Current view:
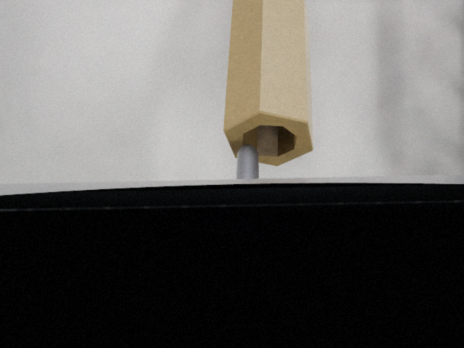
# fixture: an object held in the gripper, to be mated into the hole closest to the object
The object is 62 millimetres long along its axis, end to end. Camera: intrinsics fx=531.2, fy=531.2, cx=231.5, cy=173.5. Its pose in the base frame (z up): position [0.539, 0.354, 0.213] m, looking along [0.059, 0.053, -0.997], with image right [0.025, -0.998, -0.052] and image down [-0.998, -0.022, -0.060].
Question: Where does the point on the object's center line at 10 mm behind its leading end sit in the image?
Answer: x=247, y=170

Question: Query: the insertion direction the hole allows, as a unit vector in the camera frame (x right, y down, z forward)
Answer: [0.05, -0.85, 0.52]

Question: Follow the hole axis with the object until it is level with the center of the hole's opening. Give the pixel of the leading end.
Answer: x=248, y=141

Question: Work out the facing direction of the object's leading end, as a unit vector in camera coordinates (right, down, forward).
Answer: [0.04, -0.63, 0.78]

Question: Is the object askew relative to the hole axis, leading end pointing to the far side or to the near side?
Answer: Far side

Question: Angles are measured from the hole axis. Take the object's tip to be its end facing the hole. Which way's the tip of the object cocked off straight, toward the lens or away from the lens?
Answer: Away

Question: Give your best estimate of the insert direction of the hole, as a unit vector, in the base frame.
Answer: [0.88, 0.00, -0.47]

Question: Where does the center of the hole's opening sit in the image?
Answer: x=269, y=141

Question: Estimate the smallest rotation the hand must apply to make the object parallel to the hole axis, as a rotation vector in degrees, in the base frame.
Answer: [-1, -20, -1]

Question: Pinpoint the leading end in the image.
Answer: x=248, y=148

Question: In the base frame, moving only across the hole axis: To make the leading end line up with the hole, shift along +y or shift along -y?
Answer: -y

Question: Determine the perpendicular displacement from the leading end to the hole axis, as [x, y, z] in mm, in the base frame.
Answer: [0.0, -6.0, 0.0]
